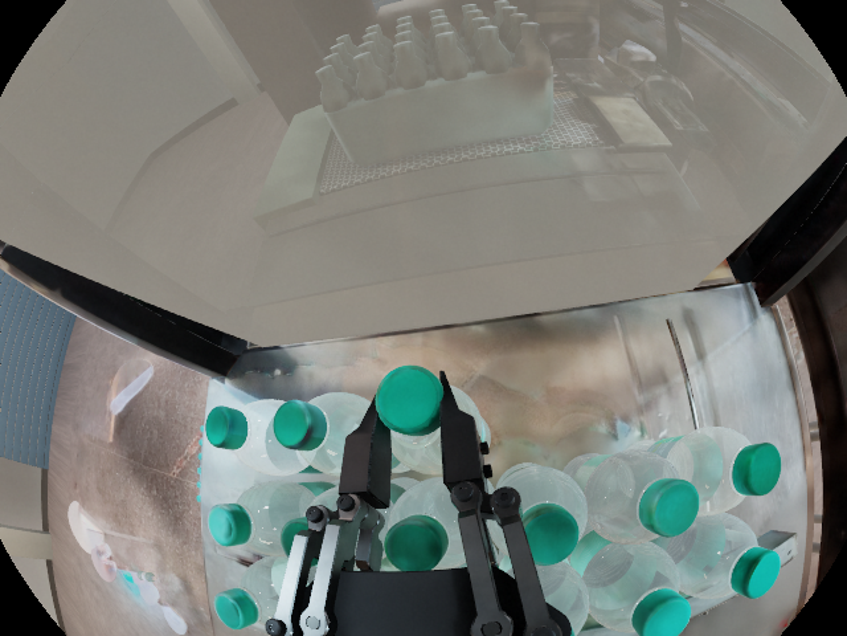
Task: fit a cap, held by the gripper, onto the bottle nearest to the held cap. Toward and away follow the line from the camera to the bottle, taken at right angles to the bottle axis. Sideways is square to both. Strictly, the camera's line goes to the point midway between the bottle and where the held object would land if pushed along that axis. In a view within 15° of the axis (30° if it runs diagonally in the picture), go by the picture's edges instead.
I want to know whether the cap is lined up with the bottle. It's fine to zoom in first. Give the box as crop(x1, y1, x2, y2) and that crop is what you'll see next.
crop(350, 330, 500, 480)
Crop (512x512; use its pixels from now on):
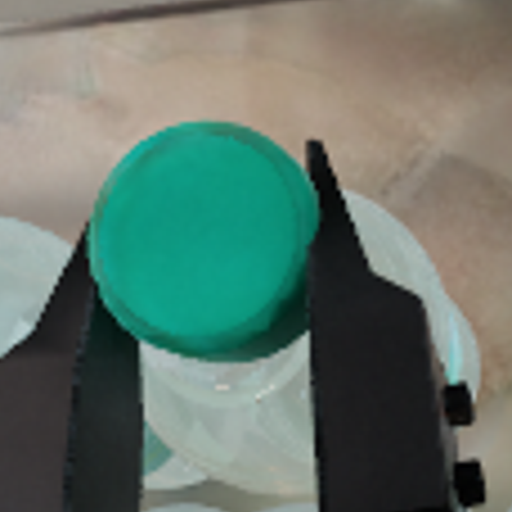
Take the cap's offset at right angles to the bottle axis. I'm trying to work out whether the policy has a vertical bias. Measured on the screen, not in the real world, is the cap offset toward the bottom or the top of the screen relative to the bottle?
Top
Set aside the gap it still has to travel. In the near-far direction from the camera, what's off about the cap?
It's too near the camera.
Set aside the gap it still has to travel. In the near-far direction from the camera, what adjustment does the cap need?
Move it farther from the camera.
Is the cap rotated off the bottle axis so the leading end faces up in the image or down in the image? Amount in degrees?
Up, 0.8°
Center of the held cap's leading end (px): (232, 254)
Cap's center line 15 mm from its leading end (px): (201, 236)
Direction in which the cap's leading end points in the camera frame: [0.24, 0.39, 0.89]
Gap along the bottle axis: 16 mm
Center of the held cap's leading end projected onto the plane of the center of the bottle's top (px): (258, 270)
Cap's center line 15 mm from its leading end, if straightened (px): (201, 235)
